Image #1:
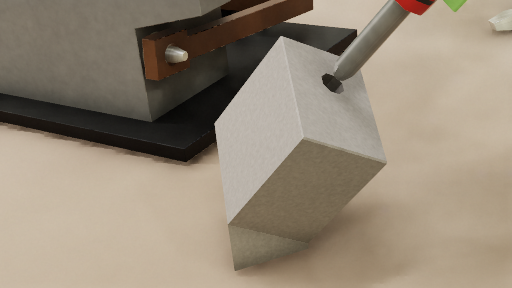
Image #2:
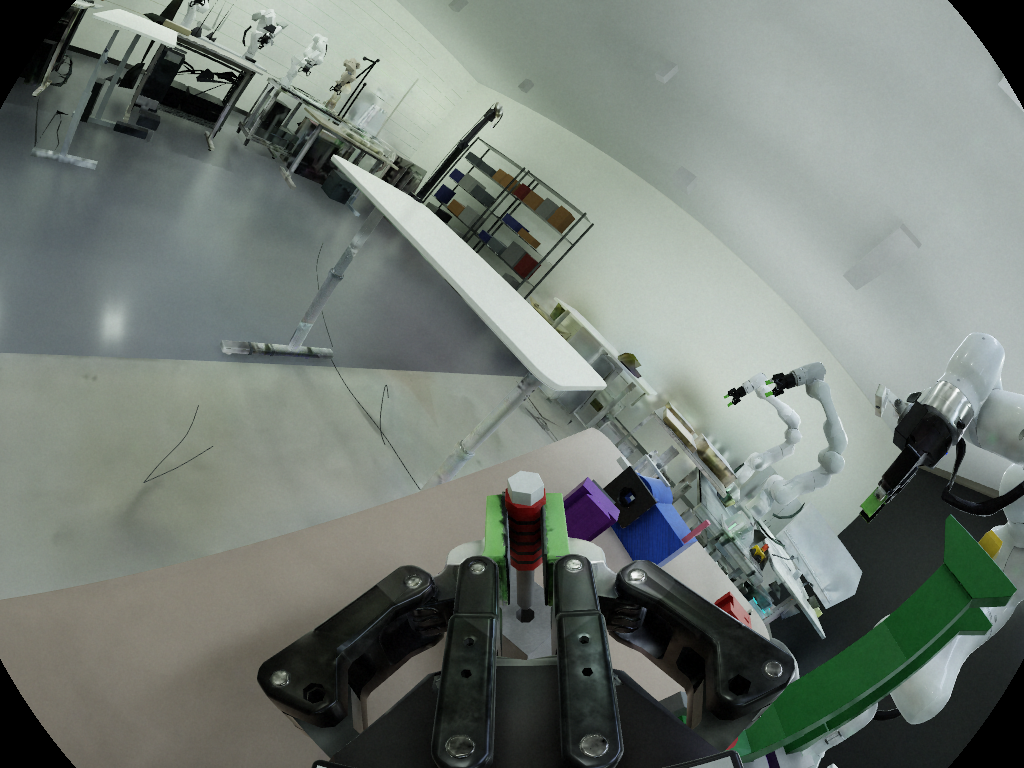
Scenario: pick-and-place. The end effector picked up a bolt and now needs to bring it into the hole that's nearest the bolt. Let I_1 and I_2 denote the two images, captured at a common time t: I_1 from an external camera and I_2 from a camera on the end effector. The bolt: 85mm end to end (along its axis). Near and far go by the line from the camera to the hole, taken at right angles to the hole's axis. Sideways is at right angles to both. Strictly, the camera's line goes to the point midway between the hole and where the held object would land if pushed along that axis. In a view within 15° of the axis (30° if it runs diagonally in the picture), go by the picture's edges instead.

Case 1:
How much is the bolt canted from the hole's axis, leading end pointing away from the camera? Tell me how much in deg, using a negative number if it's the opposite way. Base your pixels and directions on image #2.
-2
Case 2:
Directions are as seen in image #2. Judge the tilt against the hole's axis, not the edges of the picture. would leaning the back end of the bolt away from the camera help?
no
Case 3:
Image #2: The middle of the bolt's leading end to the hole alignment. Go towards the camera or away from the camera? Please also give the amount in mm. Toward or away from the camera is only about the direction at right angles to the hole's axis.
2.3 mm towards
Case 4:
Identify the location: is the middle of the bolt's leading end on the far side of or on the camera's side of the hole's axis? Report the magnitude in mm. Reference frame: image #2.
2.3 mm to the far side
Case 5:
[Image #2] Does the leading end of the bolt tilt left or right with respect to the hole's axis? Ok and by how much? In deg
1° right
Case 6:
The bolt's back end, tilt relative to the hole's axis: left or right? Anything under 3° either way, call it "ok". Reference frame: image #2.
ok
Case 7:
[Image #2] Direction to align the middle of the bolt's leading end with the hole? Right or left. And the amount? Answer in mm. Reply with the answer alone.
0.3 mm right
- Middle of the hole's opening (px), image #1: (332, 83)
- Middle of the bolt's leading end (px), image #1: (338, 76)
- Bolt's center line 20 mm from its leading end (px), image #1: (370, 39)
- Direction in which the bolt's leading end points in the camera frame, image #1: [-0.49, 0.58, 0.65]
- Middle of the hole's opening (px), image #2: (525, 614)
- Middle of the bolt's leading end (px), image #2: (525, 606)
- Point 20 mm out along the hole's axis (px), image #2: (526, 595)
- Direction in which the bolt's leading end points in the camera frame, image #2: [0.02, 0.89, 0.45]
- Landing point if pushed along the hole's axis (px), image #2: (524, 611)
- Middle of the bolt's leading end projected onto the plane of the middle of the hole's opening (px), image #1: (330, 85)
